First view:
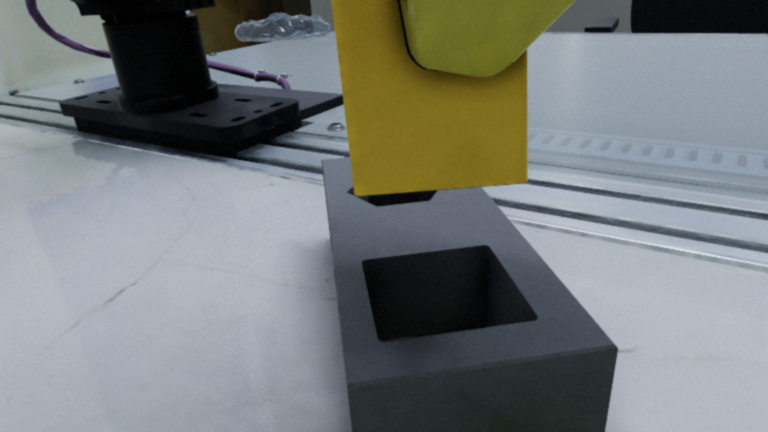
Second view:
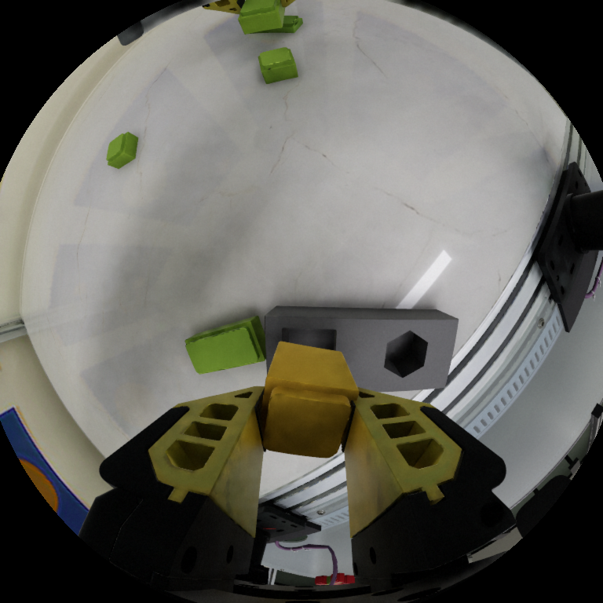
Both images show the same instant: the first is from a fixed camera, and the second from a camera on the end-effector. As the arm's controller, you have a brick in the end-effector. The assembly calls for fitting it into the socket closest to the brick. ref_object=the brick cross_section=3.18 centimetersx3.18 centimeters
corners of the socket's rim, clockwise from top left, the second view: (281, 327), (336, 329), (333, 378), (282, 376)
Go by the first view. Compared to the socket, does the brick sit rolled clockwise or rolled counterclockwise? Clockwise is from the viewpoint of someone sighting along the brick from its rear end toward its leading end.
clockwise
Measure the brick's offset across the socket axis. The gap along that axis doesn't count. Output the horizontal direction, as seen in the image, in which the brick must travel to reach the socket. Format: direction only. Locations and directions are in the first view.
right
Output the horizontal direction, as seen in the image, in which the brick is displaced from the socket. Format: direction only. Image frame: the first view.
left
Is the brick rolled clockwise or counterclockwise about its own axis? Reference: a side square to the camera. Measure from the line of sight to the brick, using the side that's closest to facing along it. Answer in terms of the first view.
counterclockwise
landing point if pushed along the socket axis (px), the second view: (309, 353)
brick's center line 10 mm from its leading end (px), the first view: (432, 120)
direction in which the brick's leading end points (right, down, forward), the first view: [0.09, 0.94, 0.34]
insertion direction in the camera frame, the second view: [0.11, -0.15, 0.98]
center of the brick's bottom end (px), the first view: (435, 167)
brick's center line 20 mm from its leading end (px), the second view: (305, 395)
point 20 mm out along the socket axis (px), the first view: (439, 208)
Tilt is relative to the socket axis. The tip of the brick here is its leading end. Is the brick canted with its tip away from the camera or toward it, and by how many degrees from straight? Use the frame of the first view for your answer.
Tip toward the camera, 5°
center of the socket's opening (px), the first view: (440, 286)
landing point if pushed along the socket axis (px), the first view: (438, 286)
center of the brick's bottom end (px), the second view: (304, 375)
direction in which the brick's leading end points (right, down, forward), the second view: [0.01, -0.13, 0.99]
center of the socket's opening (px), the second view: (308, 354)
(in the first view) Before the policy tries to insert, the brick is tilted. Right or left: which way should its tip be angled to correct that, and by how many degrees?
Left, 2 degrees
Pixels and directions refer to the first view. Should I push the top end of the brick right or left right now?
Right
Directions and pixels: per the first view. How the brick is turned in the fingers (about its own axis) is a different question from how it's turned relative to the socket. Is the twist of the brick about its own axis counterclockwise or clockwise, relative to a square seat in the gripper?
clockwise
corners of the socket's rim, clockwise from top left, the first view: (361, 260), (488, 244), (540, 319), (378, 342)
